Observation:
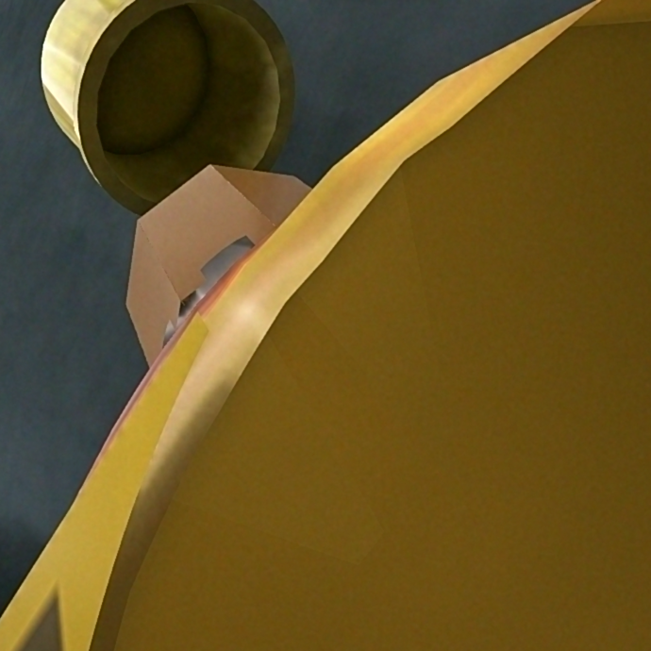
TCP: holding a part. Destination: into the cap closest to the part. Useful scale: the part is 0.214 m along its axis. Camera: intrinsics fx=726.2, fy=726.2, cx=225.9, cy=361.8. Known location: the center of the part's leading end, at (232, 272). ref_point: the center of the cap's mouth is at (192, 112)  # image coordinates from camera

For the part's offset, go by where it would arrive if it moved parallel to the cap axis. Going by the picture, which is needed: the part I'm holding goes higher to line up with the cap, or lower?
higher

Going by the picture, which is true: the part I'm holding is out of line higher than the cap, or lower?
lower

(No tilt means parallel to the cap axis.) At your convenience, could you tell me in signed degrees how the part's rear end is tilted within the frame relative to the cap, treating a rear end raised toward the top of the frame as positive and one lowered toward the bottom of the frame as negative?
+6°

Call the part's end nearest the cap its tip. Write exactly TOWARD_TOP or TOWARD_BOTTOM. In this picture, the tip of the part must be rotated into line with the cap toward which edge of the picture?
TOWARD_TOP

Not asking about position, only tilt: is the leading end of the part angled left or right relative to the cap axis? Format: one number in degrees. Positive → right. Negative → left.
10

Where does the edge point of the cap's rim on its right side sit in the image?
(280, 100)

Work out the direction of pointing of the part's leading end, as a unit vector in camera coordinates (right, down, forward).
[-0.26, -0.46, 0.85]

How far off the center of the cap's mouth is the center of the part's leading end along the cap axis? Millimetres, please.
25.7 mm

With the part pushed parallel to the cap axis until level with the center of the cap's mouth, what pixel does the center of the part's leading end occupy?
(156, 197)
